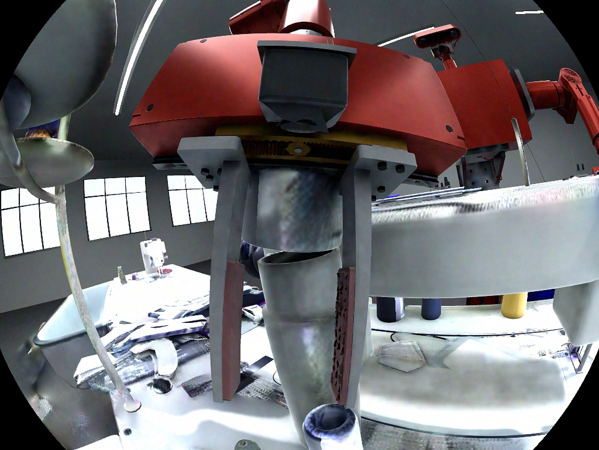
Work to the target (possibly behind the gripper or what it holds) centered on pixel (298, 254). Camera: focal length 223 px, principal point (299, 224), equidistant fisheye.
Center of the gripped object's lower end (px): (291, 238)
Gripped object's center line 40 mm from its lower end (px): (295, 175)
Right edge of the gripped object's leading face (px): (339, 241)
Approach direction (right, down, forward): [0.16, 0.99, 0.04]
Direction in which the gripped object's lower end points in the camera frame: [-0.07, 0.99, 0.15]
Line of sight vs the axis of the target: 80°
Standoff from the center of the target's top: 11 mm
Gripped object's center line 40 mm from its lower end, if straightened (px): (280, 176)
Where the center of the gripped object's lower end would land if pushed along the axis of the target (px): (293, 255)
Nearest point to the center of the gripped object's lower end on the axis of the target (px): (295, 237)
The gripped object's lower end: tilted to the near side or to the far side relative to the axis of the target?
Far side
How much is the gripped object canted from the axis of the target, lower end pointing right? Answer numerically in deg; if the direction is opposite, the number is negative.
-13
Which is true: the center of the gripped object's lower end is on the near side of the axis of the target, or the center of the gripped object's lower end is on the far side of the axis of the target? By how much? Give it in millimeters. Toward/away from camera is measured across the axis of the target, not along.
Hard to tell from this view: somewhere between 10 mm to the near side and 6 mm to the far side. I'd look again from closer, or from another side.
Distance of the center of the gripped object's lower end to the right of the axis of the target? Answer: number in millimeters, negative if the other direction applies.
-3
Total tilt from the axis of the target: 15°
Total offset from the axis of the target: 3 mm
